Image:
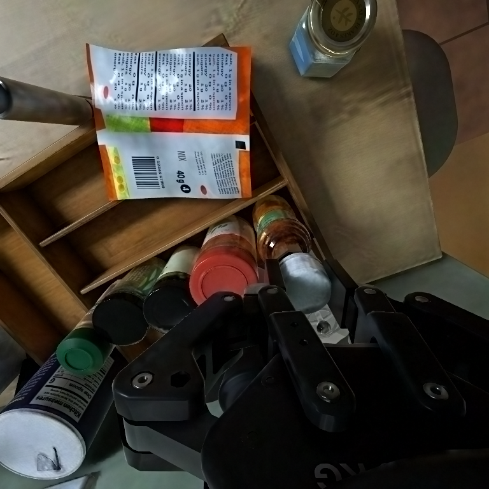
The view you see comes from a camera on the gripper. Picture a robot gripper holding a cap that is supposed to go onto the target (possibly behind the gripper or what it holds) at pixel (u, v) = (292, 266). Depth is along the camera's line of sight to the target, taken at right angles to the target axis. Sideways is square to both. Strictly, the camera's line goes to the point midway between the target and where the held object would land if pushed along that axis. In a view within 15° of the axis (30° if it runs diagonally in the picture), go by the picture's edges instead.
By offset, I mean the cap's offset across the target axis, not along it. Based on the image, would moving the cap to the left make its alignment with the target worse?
No

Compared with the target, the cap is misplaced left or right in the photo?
Right

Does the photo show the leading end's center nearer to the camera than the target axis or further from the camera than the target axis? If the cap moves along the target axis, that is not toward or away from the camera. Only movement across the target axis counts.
Nearer
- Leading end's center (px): (299, 276)
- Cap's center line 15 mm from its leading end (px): (304, 287)
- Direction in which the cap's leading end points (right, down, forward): [0.00, -0.33, 0.95]
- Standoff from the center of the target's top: 25.0 mm
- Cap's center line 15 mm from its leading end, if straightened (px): (304, 288)
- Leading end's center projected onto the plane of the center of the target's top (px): (292, 259)
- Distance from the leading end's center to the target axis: 4.9 mm
